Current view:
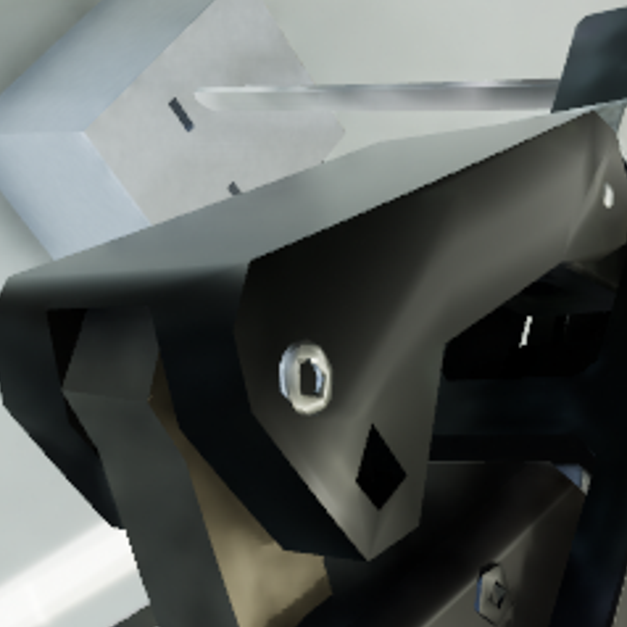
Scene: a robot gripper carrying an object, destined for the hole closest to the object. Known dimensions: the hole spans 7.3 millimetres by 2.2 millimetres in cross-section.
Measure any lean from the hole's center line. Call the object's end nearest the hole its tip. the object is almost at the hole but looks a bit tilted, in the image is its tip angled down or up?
its tip is angled up.
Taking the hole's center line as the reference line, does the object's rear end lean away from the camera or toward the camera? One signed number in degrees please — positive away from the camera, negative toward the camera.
1
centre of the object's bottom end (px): [200, 99]
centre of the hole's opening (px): [181, 115]
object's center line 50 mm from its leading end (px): [397, 97]
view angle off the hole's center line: 37°
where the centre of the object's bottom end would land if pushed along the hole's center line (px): [181, 100]
